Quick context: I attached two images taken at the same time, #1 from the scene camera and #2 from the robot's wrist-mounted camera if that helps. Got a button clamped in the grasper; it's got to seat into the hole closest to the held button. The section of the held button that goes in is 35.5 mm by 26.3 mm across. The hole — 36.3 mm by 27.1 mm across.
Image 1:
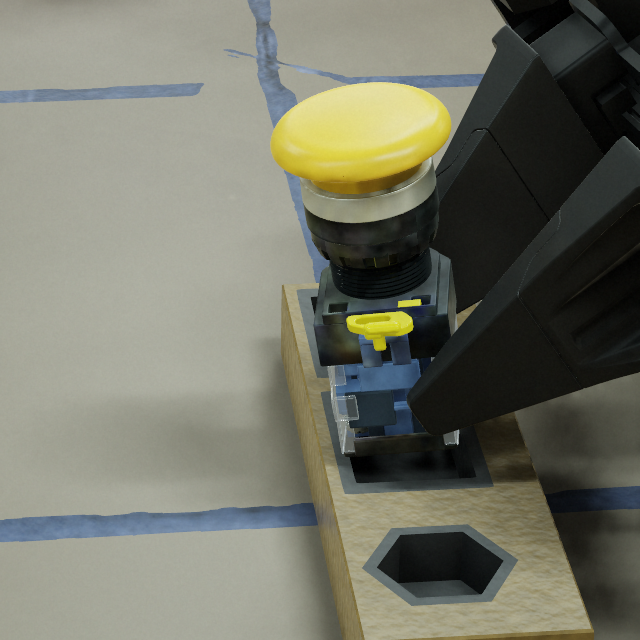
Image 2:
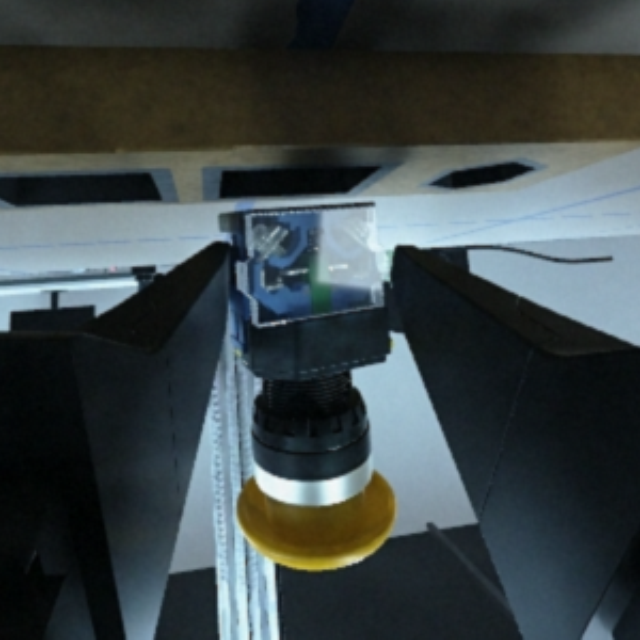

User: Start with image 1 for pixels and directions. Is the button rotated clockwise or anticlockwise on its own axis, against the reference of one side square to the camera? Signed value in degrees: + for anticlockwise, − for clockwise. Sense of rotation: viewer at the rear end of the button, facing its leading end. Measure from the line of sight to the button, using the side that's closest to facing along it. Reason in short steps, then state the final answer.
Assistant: Across its leading end, its midline runs from (346, 418) to (461, 409)
Square to the camera, that would run from (346, 422) to (460, 404)
So it's rolled about 8° clockwise
So: -8
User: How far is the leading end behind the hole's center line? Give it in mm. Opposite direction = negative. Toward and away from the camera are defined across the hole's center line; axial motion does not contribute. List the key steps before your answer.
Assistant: Image 1: leading end at (403, 413), hole at (404, 437)
Image 2: leading end at (292, 207), hole at (293, 183)
Let g be the gap along the axis, d the offset away from image 1's camera, and s the offset to the right in image 1
s ≈ -0.3 mm
In image 1 it looks 5.5 mm out along the axis: 0.85 g + 0.52 d = 5.5
In image 2 it looks -0.6 mm across the axis (right is positive): -0.93 d + 0.37 s = -0.6
Solving: g = 6.1 mm, d = 0.5 mm
So: 0.5
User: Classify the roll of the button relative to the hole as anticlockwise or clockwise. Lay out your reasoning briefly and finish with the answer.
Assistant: Across its leading end, its midline runs from (346, 418) to (461, 409)
Matched to the hole, that would run from (347, 424) to (460, 402)
So it's rolled about 11° clockwise
So: clockwise
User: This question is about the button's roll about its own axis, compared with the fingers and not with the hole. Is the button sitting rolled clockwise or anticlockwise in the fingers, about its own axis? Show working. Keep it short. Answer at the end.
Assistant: Across its leading end, its midline runs from (346, 418) to (461, 409)
Square in the fingers, that would run from (348, 428) to (458, 398)
So it's rolled about 19° clockwise
So: clockwise
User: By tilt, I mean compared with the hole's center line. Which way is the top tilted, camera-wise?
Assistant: Toward the camera.
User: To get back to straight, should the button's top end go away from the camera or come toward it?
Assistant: Away
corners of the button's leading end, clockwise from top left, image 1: (351, 378), (463, 369), (459, 451), (341, 460)
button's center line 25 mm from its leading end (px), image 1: (389, 320)
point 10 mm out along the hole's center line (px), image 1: (405, 400)
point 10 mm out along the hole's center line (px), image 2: (296, 223)
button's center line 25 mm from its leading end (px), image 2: (300, 308)
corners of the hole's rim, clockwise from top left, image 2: (221, 170), (383, 165), (346, 193), (218, 198)
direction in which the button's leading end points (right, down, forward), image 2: [-0.07, -1.00, 0.01]
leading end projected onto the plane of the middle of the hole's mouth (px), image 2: (290, 184)
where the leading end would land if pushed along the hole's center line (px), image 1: (402, 436)
